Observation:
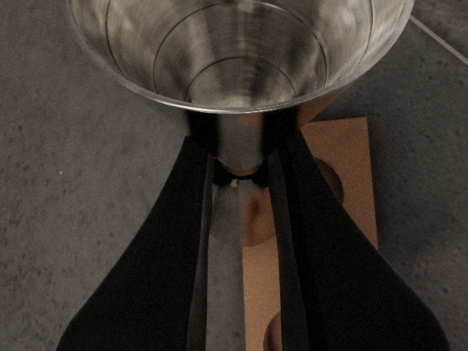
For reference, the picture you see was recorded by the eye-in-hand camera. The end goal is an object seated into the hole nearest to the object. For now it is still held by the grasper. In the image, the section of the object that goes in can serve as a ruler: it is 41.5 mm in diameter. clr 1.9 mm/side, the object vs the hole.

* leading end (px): (243, 199)
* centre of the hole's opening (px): (298, 193)
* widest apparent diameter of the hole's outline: 88 px
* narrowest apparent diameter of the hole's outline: 86 px
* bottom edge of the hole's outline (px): (299, 237)
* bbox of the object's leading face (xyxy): [196, 156, 290, 247]
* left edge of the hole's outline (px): (256, 194)
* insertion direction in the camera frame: [0.26, 0.11, 0.96]
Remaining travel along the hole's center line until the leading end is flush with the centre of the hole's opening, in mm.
Unclear when looking along the axis: probably 22 to 41 mm. A side view would settle it.
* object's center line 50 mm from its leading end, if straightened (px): (203, 192)
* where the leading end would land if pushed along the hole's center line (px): (258, 202)
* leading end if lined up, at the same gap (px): (292, 188)
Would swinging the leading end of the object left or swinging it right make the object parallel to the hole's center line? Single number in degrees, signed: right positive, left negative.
+13
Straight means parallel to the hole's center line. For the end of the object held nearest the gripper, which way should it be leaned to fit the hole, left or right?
left
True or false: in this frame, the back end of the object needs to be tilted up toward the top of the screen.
False
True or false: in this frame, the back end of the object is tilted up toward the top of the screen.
True
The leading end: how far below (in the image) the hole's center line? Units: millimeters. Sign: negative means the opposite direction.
+4
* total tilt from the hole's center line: 19°
